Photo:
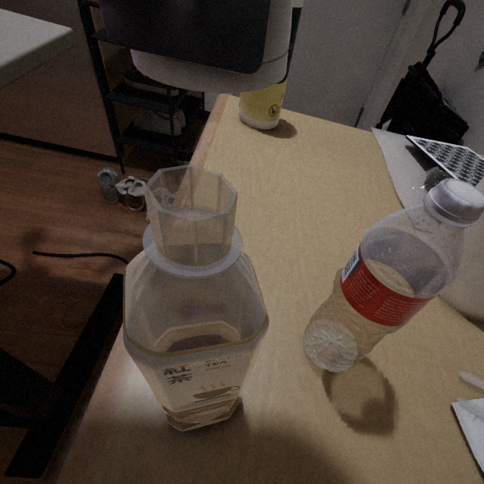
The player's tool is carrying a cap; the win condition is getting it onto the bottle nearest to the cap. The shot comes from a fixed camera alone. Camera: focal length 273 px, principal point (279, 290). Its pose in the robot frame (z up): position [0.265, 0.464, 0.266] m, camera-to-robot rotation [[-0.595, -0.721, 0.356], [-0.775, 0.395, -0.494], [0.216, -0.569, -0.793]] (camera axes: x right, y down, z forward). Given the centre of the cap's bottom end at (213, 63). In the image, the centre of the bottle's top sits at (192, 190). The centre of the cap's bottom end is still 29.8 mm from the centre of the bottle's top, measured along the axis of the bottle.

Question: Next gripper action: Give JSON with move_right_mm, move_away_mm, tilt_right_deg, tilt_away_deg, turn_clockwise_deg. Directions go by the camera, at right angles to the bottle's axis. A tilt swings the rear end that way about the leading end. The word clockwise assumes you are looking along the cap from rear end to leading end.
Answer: {"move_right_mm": -5.1, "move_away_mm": -2.5, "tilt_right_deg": 6, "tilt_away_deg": 0, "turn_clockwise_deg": 0}

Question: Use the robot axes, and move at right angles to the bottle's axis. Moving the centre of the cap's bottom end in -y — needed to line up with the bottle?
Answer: no

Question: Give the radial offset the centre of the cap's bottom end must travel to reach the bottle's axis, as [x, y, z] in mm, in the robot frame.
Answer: [0.2, 5.7, 0.0]

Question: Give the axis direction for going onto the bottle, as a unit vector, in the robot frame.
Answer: [0.00, 0.00, -1.00]
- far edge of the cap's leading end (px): (211, 39)
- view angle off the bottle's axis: 54 degrees
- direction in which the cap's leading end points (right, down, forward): [-0.11, 0.56, 0.82]
